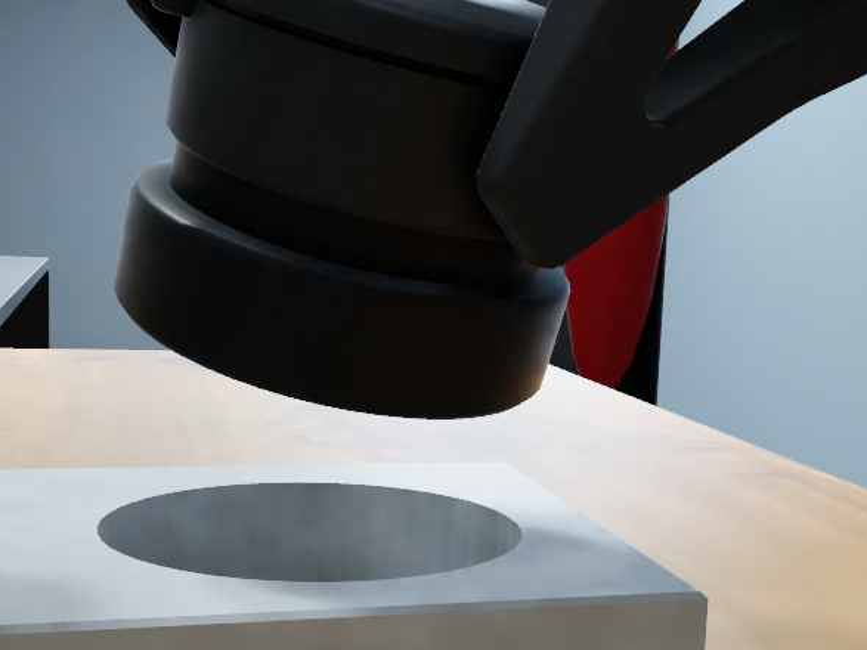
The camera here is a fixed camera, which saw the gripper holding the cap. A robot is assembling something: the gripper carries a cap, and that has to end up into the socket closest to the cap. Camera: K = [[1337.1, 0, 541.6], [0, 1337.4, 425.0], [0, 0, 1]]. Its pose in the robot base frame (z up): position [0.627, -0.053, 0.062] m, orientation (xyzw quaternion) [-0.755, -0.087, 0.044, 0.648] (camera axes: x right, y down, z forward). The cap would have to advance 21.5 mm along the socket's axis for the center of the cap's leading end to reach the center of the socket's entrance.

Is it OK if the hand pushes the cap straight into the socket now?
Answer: Not yet. Swing the cap's tail end 11 deg left and 13 deg farther from the camera, pivoting on its bottom. Move the cap 1.6 mm left and 5.2 mm farther from the camera. Then push it straight in.
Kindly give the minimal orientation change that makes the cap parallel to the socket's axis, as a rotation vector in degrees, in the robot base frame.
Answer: [-9, -14, 0]
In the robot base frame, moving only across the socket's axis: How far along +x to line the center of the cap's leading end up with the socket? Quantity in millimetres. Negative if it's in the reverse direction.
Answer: -3.3
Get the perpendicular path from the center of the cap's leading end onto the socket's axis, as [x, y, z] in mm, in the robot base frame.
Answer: [-3.3, 4.3, 0.0]
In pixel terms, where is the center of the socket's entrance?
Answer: x=314, y=524
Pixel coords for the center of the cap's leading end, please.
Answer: x=333, y=332
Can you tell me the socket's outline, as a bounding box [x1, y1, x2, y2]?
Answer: [97, 482, 520, 581]
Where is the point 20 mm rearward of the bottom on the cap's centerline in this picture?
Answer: x=375, y=143
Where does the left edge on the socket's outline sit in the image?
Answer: x=94, y=522
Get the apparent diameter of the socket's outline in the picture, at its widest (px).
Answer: 423
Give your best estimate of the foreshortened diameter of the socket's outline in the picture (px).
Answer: 100
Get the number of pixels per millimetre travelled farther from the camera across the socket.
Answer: 2.1
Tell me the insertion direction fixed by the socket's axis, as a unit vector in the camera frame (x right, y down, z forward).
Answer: [-0.05, 0.99, 0.16]
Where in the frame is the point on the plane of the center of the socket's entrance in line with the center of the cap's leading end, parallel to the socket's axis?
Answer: x=329, y=536
